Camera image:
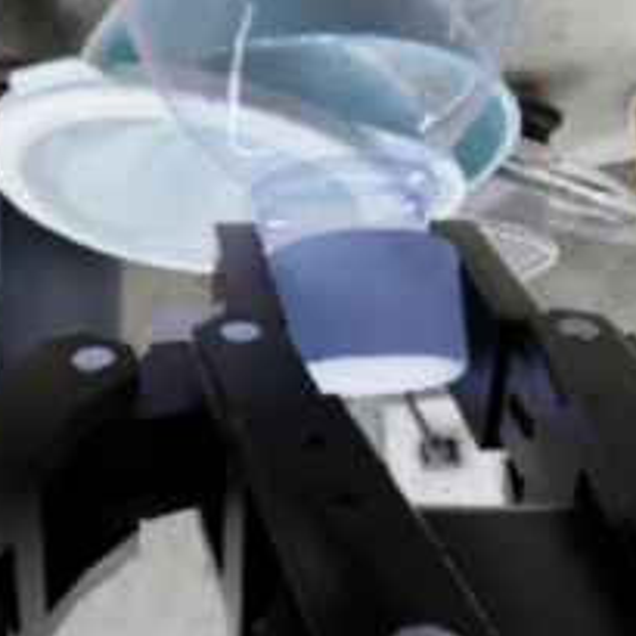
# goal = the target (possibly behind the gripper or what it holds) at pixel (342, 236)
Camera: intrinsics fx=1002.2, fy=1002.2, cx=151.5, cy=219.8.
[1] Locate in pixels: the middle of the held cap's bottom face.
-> [357, 260]

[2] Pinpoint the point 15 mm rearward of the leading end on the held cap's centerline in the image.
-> [365, 354]

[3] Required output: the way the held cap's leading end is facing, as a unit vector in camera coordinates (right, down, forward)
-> [-0.01, -0.93, 0.35]

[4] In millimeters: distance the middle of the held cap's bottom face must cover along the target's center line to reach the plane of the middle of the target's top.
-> 3.6 mm

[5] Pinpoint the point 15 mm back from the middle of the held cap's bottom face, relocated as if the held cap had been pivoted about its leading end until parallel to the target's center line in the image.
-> [367, 354]

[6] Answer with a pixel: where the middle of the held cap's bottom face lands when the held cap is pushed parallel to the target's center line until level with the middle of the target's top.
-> [354, 239]

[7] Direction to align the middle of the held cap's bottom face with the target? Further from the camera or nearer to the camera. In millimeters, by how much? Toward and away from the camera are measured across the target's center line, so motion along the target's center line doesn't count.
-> nearer, 2.0 mm

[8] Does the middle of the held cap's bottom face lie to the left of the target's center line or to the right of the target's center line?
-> right

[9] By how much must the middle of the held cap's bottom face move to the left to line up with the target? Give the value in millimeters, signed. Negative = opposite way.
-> 1.8

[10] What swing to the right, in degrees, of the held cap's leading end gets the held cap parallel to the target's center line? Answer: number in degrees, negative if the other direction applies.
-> -1
